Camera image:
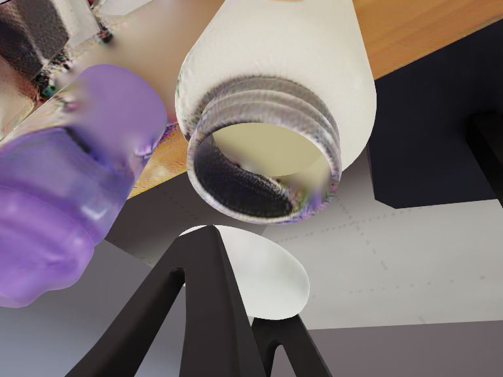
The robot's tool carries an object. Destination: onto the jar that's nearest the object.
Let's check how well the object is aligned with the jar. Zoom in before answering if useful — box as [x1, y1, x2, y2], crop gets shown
[120, 60, 430, 370]
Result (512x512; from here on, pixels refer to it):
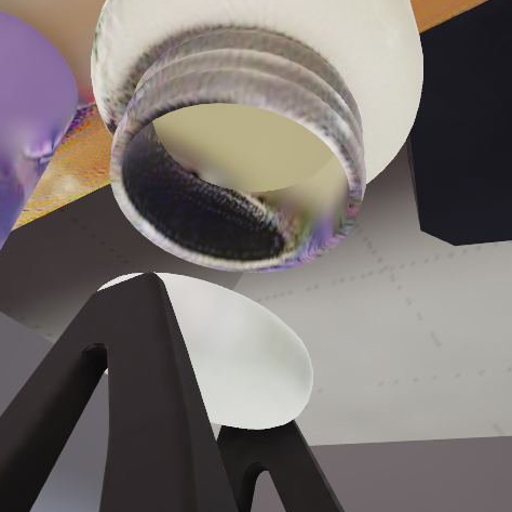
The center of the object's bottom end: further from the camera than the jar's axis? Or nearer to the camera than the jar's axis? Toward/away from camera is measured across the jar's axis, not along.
further
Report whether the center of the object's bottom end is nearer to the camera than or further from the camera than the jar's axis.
further
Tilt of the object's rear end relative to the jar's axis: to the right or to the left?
left
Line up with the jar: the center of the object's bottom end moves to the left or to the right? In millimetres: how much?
0.7 mm right
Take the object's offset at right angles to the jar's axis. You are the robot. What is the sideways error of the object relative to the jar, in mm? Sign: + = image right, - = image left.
-0.7 mm
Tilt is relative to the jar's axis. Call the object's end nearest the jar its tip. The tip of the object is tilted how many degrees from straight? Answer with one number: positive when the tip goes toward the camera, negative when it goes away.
+6°
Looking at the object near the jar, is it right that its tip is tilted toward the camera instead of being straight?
Yes
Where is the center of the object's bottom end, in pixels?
[205, 324]
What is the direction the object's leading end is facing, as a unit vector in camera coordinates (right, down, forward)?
[0.30, -0.76, 0.57]
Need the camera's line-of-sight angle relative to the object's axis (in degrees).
68
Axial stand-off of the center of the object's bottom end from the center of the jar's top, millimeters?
10.1 mm
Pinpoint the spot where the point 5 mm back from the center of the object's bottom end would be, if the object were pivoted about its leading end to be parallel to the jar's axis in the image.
[201, 345]
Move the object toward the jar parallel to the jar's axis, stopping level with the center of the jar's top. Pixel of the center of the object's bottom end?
[212, 286]
